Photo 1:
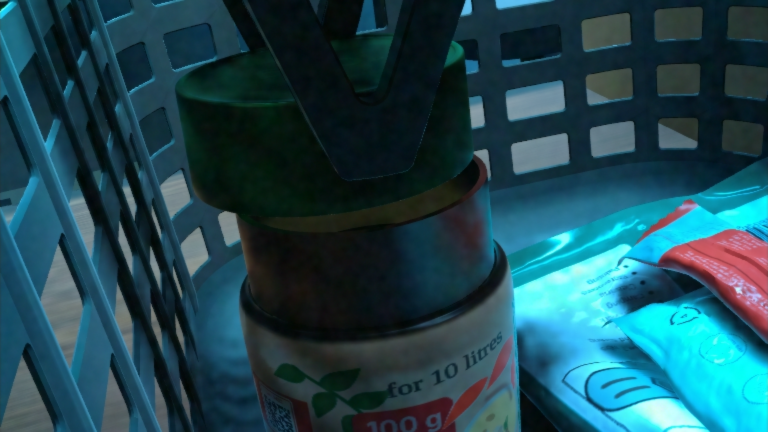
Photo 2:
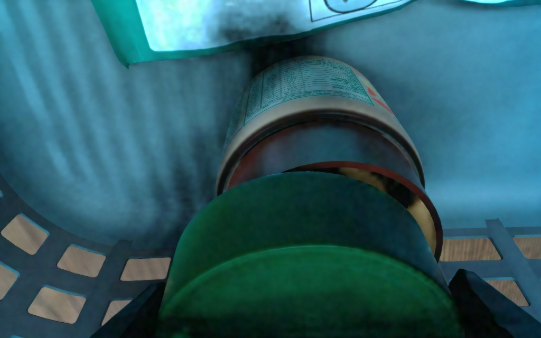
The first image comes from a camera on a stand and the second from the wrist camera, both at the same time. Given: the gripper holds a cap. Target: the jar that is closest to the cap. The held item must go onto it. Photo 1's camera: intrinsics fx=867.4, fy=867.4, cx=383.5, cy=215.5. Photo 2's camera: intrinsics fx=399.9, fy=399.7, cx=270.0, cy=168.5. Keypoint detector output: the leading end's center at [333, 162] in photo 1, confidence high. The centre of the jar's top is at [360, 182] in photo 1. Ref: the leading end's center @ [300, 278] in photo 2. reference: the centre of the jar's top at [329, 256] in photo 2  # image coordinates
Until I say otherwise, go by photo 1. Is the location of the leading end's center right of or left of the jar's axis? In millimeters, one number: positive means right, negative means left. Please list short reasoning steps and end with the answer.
Leading end at [333, 162], jar at [360, 182]
Gap along the axis ≈ 3.2 mm
Pushed straight on, it lands at [335, 175]
Its miss has a component of 23.2 px left
Scale that way ≈ 4.23 px/mm
Offset = 23.2 / 4.23 = 5.5 mm
Answer: -5.5

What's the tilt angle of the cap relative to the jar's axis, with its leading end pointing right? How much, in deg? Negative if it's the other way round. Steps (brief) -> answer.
Leading end at [333, 162]
10 mm back along its center line: [327, 122]
If it were straight, that would be at [327, 122]
The difference has a component of 0.6 px right
At about 4.27 px/mm, that's 0.6 / 4.27 = 0.1 mm
Its back end leans asin(0.1 / 10) = 1° that way, so its leading end points left
Answer: -1

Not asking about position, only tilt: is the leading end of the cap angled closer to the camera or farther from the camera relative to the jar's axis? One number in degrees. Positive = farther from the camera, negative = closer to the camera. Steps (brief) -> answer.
If it were straight, the cap would be seen about 71° from end-on
It's seen about 72° from end-on
Its back end leans 72 - 71 = 1° farther from the camera, so its leading end points closer to the camera
Answer: -1

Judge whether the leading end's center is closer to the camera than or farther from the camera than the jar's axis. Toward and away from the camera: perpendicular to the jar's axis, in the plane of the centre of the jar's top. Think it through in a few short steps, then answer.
Photo 1: leading end at [333, 162], jar at [360, 182]
Photo 2: leading end at [300, 278], jar at [329, 256]
Let g be the gap along the axis, d the offset away from photo 1's camera, and s the offset to the right in photo 1
s ≈ -5.5 mm
In photo 1 it looks 5.5 mm out along the axis: 0.94 g + 0.34 d = 5.5
In photo 2 it looks -8.6 mm across the axis (right is positive): -0.96 d + 0.28 s = -8.6
Solving: g = 3.2 mm, d = 7.4 mm
Answer: farther
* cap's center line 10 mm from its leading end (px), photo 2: [302, 309]
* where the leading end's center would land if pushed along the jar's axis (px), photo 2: [299, 270]

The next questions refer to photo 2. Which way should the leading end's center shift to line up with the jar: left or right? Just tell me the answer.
right

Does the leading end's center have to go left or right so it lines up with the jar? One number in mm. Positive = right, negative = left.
+8.4
